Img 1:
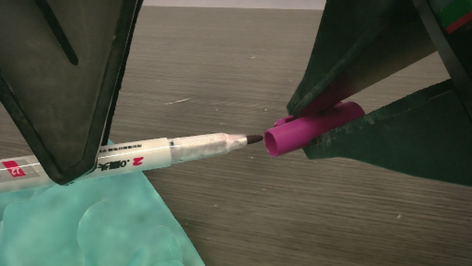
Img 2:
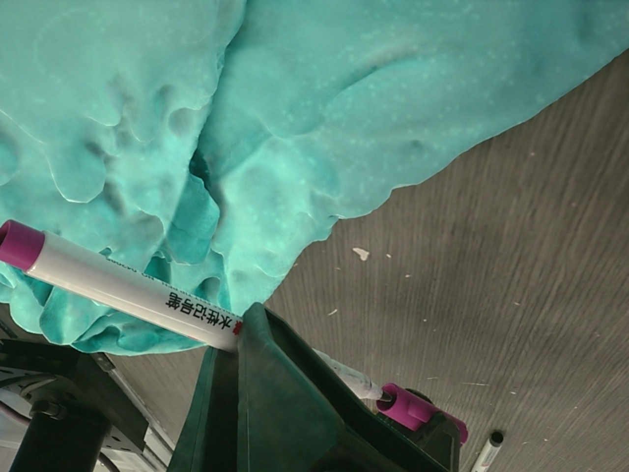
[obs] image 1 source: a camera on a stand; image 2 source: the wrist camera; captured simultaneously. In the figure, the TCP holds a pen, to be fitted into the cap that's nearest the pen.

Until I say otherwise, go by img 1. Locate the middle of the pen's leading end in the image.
[263, 137]

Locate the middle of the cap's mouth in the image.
[270, 143]

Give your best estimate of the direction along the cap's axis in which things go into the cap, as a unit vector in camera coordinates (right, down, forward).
[0.89, -0.29, 0.34]

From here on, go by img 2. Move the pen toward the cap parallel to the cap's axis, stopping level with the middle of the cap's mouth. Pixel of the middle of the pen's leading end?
[393, 400]

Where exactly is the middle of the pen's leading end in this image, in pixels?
[390, 398]

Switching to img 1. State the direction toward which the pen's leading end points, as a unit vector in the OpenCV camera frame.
[0.93, -0.13, 0.34]

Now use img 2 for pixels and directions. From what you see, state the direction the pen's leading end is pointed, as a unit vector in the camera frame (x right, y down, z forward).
[0.67, 0.41, 0.62]

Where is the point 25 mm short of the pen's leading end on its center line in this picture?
[344, 379]

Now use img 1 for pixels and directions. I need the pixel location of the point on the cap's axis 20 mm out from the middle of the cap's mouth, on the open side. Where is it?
[222, 160]

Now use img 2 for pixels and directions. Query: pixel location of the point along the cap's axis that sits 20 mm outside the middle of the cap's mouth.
[347, 374]

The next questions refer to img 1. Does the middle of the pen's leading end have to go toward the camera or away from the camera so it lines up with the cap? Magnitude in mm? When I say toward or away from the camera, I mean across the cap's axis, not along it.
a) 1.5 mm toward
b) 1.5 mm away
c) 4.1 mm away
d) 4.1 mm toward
a

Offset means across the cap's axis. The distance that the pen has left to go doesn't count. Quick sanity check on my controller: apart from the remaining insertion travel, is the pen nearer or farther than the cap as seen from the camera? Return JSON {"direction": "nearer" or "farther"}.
{"direction": "farther"}

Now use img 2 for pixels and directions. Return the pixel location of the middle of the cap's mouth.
[386, 397]

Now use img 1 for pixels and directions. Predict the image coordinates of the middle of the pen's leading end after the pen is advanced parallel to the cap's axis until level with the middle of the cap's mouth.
[266, 136]

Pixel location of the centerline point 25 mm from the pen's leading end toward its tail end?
[200, 147]

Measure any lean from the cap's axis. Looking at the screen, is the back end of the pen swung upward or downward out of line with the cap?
upward

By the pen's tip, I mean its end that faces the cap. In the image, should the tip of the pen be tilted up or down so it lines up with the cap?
up

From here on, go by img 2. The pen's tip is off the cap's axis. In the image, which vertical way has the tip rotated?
Up

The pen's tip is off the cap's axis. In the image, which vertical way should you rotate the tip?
Down
